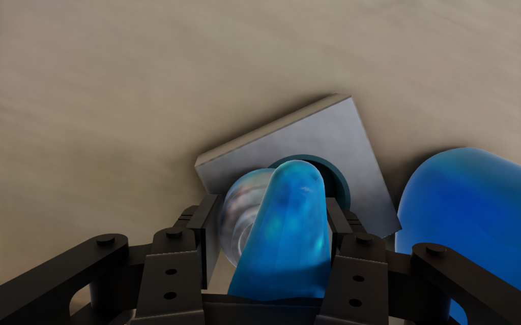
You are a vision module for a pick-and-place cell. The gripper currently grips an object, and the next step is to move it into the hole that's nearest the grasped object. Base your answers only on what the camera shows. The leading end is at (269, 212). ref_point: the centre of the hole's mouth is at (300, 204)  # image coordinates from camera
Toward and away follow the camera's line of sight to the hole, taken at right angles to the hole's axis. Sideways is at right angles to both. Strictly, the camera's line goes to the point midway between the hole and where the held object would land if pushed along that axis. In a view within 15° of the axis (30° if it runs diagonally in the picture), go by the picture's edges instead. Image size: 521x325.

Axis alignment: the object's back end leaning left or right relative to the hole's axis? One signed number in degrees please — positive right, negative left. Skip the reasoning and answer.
-7.3
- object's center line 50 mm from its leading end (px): (266, 274)
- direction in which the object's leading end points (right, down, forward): [0.04, -0.24, 0.97]
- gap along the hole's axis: 0.50 cm
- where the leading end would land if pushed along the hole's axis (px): (268, 208)
